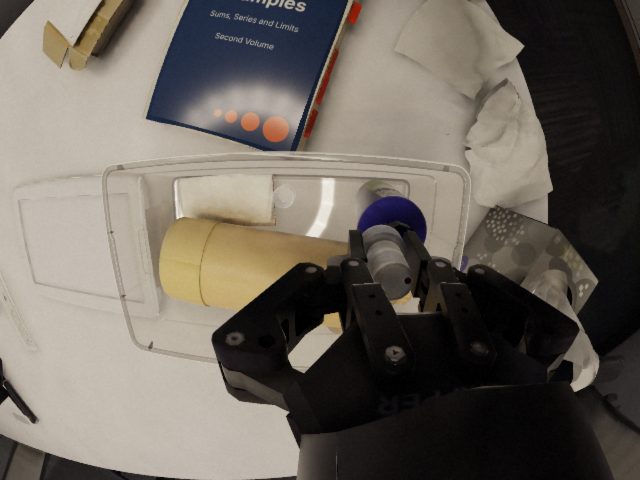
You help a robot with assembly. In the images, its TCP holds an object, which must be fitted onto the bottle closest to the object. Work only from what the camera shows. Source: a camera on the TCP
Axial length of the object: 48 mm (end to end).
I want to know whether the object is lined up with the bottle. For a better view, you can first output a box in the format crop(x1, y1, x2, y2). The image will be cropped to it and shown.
crop(310, 170, 450, 310)
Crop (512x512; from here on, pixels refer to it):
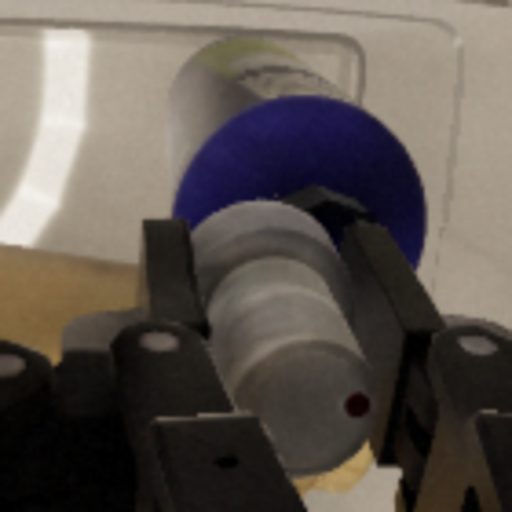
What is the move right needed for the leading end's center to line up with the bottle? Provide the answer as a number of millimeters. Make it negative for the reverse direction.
+15.0
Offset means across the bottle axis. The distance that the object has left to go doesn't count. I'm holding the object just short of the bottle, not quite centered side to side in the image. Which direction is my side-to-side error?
Leftward.
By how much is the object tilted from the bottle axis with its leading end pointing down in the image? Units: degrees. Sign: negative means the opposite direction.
-1
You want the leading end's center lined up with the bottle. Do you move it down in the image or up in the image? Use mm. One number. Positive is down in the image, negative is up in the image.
+0.1
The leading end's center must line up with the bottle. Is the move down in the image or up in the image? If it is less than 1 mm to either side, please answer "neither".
neither
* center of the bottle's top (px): (328, 263)
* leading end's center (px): (256, 283)
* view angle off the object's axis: 21 degrees
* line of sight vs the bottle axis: 22 degrees
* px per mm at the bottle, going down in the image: 5.5
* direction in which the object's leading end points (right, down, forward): [0.02, -0.30, 0.95]
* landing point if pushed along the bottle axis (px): (244, 262)
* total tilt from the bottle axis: 2 degrees
